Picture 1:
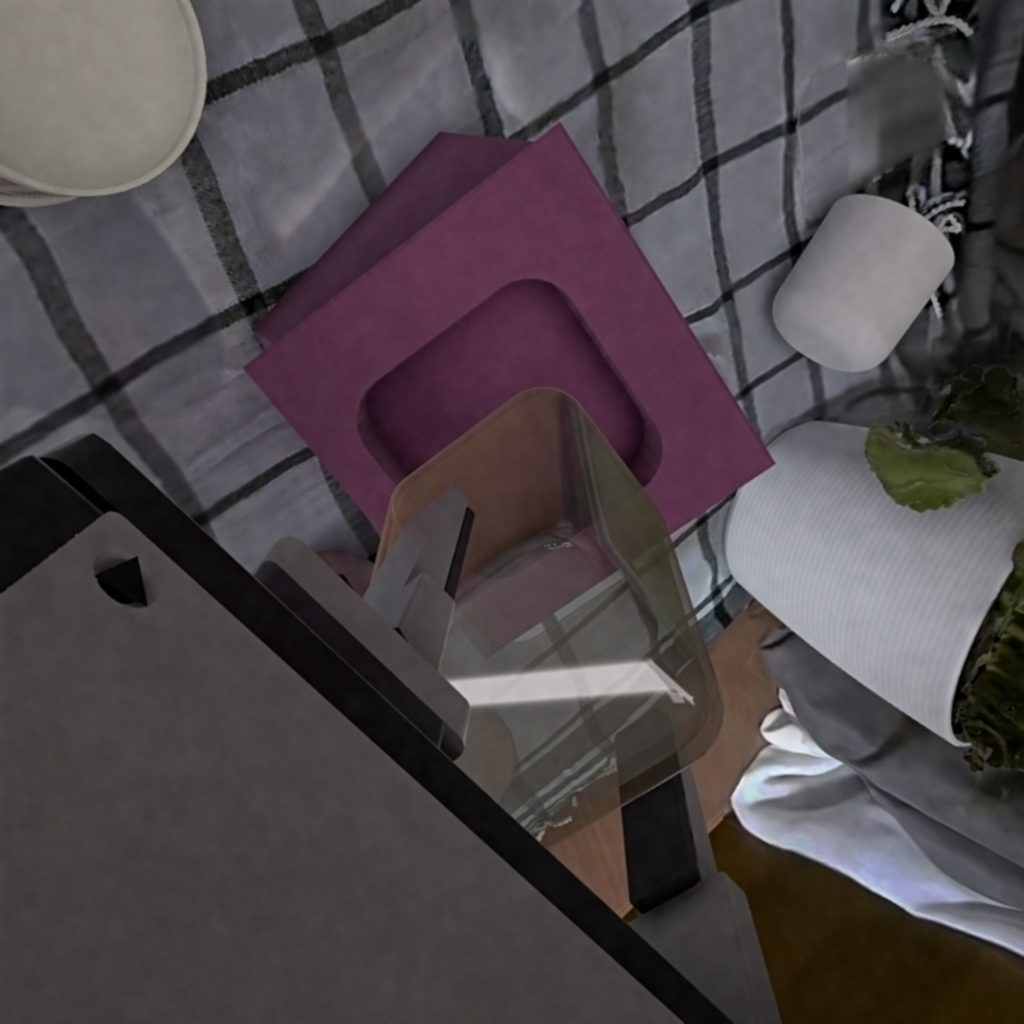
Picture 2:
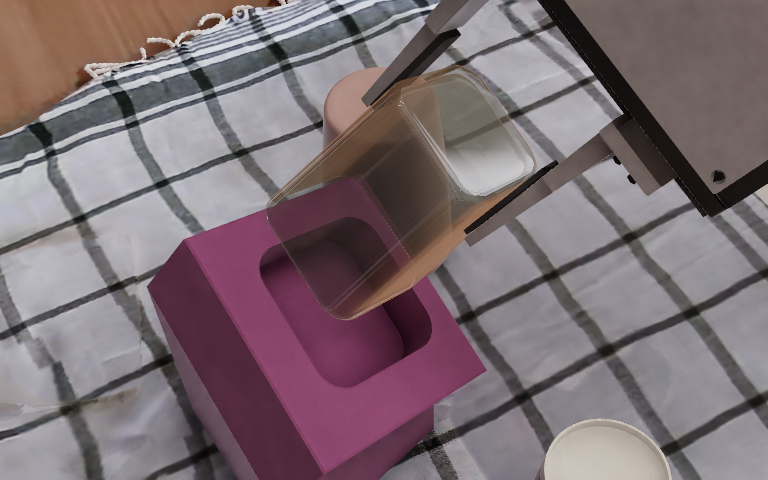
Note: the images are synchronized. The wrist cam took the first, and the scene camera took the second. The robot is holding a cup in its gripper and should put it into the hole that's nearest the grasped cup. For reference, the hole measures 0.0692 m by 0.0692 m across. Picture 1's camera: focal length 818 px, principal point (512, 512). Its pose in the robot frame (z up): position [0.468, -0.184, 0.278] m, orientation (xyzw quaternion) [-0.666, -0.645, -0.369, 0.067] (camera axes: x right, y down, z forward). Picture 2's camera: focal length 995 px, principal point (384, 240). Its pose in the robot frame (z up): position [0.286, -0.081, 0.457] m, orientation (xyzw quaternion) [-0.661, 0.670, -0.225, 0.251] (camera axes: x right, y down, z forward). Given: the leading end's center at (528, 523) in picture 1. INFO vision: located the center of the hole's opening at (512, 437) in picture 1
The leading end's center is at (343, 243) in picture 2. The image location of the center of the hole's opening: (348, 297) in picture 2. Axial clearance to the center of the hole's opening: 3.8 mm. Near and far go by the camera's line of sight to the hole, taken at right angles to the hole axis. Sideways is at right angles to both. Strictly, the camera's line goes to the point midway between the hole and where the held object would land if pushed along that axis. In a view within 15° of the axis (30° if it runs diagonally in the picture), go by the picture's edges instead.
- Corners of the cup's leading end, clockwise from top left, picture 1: (370, 504), (552, 366), (684, 543), (507, 660)
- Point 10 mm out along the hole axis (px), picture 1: (514, 445)
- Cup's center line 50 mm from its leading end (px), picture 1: (532, 604)
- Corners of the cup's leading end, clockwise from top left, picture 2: (253, 204), (351, 167), (426, 280), (334, 329)
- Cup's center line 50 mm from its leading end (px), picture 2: (407, 185)
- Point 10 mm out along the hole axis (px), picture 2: (360, 288)
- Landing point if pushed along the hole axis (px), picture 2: (339, 247)
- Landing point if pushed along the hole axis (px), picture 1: (527, 519)

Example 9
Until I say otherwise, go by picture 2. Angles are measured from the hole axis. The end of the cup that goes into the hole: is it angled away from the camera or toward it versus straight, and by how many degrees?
Toward the camera, 4°

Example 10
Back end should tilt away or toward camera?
toward

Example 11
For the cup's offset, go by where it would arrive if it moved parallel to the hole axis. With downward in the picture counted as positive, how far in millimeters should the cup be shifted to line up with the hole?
+19.2 mm

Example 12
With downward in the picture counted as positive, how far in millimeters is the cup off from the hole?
-19.2 mm

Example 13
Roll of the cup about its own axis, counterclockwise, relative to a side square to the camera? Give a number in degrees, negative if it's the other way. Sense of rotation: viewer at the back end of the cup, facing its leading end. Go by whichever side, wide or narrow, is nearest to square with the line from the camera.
-13

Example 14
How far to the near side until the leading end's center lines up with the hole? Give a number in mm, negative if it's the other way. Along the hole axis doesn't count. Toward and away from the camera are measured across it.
+15.6

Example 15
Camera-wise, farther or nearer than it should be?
Farther

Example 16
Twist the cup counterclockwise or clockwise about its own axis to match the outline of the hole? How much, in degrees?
Clockwise, 2 deg
